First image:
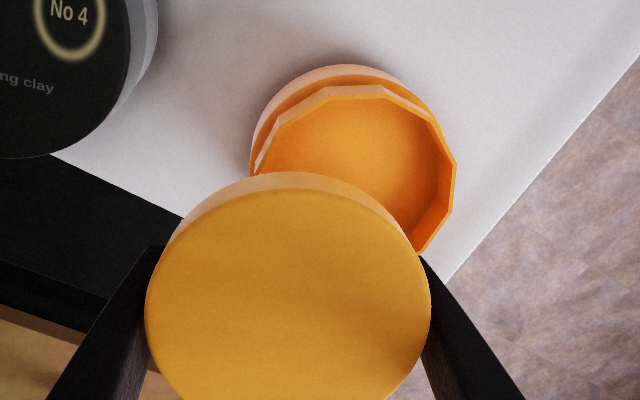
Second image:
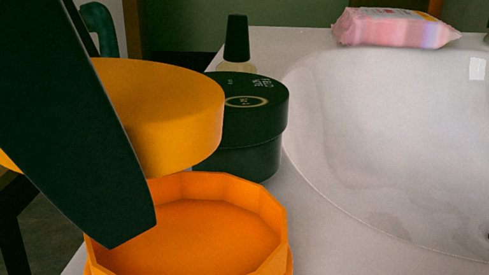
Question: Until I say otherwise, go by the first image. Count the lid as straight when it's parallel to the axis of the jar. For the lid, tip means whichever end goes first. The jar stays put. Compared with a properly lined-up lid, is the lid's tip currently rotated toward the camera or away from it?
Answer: The tip is rotated 5.4° away from the camera.
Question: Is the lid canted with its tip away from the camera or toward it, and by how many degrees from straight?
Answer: Tip away from the camera, 5.4°
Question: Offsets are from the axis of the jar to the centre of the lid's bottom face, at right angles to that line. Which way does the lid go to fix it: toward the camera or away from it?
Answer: Toward the camera, 15 mm.
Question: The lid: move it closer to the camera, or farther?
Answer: Closer
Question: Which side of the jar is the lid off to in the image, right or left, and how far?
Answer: Left, 25 mm
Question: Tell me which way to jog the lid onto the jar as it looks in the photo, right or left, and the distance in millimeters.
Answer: Right, 25 millimeters
